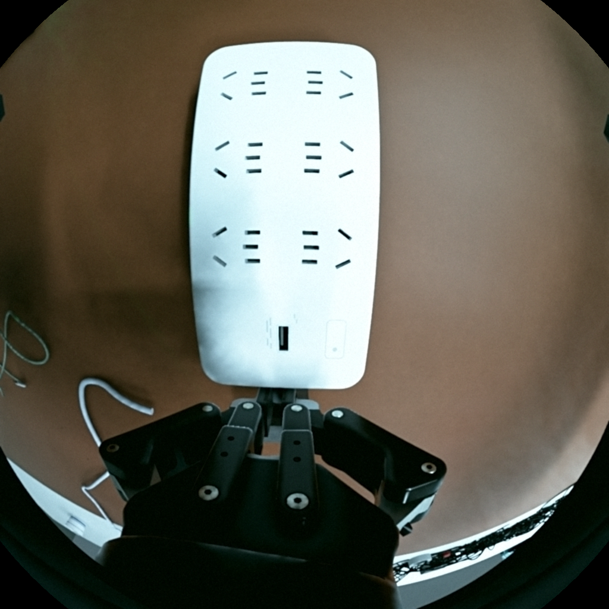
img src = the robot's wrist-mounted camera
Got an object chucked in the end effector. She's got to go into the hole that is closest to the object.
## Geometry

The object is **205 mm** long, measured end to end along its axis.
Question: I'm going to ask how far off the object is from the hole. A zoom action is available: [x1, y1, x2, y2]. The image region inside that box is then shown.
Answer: [240, 360, 340, 460]
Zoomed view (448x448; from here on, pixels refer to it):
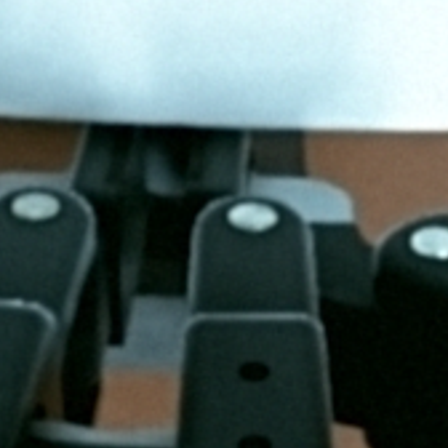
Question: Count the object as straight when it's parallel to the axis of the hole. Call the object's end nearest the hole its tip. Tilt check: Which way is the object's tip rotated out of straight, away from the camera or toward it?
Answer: The tip is rotated 4° toward the camera.
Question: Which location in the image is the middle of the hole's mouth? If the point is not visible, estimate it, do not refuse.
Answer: [178, 231]
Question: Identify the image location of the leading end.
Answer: [175, 179]
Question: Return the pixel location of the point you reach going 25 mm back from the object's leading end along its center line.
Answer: [171, 23]
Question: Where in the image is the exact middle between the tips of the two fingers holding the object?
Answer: [177, 130]
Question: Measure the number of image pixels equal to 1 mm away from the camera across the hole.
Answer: 4.7
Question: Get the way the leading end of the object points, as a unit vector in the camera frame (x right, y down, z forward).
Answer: [-0.03, 0.96, 0.28]
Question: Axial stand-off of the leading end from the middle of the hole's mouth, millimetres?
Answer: 9.9 mm
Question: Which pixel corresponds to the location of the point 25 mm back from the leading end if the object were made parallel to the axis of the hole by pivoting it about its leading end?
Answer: [169, 29]
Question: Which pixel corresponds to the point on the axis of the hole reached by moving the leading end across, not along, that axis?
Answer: [176, 180]
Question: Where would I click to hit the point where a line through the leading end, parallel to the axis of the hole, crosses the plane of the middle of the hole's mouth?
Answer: [177, 230]
